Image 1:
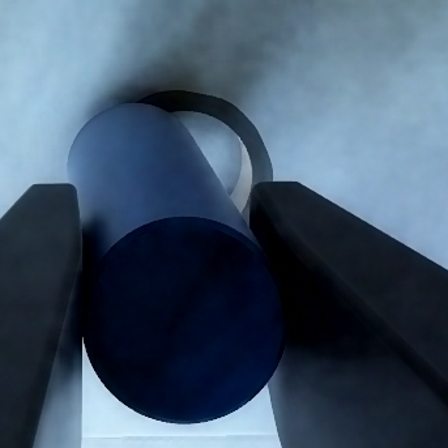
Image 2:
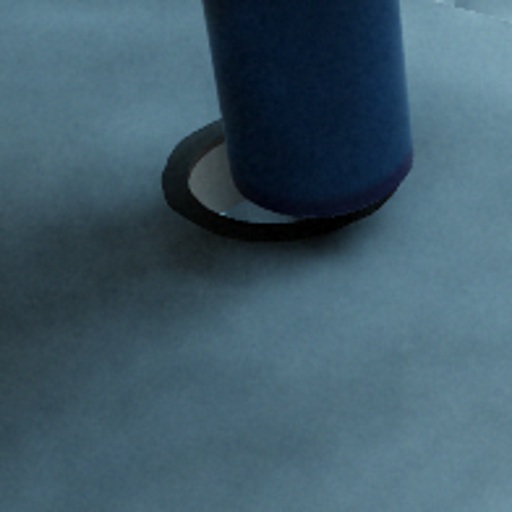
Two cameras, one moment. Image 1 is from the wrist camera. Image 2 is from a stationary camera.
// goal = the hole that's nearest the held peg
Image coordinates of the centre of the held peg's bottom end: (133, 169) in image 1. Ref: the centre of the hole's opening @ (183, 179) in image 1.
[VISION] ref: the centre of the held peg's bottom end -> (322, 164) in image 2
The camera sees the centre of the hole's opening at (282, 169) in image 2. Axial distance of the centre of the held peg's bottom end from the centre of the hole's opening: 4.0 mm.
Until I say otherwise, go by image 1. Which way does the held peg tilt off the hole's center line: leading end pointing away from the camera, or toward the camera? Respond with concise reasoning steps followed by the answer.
If it were straight, the held peg would be seen about 18° from end-on
It's seen about 14° from end-on
Its back end leans 18 - 14 = 4° toward the camera, so its leading end points away from the camera
Final answer: away

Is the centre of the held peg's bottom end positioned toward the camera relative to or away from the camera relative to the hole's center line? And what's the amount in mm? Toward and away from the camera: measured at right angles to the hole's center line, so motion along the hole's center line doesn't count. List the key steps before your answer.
Image 1: leading end at (133, 169), hole at (183, 179)
Image 2: leading end at (322, 164), hole at (282, 169)
Let g be the gap along the axis, d the offset away from image 1's camera, and s the offset to the right in image 1
s ≈ -5.4 mm
In image 1 it looks -3.1 mm out along the axis: 0.33 g + 0.94 d + 0.05 s = -3.1
In image 2 it looks 0.1 mm out along the axis: 0.84 g + 0.51 d + 0.19 s = 0.1
Solving: g = 4.0 mm, d = -4.4 mm
Final answer: toward, 4.4 mm

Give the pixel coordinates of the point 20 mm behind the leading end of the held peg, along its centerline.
(149, 216)

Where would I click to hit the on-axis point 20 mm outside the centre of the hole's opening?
(207, 240)

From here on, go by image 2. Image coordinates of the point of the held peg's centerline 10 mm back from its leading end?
(309, 67)

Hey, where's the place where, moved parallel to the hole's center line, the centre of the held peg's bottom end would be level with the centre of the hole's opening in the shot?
(325, 203)

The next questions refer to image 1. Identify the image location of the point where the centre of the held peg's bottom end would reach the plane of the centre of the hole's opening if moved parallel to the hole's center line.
(131, 159)

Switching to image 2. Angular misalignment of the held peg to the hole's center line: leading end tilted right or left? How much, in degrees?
right, 2 deg

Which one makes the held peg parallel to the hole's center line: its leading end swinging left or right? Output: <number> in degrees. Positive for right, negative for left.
-2
